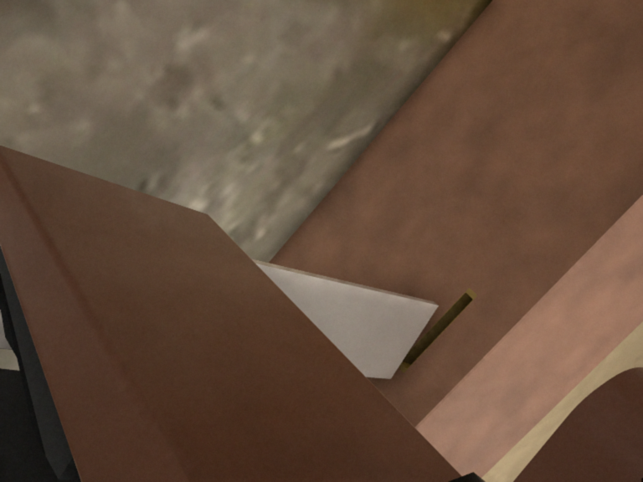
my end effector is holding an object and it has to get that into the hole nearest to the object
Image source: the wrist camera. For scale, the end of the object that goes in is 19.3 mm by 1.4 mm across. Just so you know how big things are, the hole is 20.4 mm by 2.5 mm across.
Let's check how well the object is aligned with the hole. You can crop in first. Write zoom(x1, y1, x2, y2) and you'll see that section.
zoom(240, 200, 510, 470)
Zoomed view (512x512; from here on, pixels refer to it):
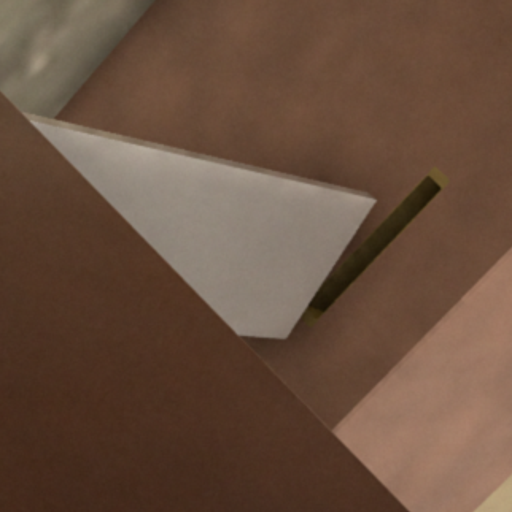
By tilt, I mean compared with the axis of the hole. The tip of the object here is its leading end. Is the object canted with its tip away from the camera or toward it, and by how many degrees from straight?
Tip away from the camera, 3°
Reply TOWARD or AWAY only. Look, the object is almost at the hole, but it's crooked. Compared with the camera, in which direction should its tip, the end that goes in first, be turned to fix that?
TOWARD
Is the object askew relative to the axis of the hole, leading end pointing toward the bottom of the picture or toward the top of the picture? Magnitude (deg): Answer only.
8° up
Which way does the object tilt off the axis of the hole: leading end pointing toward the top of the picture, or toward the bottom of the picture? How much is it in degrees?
8° up
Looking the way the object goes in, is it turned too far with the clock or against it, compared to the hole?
Against it
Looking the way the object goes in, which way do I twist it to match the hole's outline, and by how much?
Clockwise, 6°
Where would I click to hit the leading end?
(328, 267)
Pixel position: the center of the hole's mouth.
(372, 247)
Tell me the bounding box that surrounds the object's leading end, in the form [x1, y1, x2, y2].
[279, 193, 379, 338]
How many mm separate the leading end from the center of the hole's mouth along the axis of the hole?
7 mm
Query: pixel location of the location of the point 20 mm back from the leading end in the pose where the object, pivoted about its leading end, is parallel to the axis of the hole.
(215, 213)
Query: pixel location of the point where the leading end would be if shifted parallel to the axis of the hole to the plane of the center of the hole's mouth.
(362, 283)
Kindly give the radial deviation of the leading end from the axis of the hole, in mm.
4
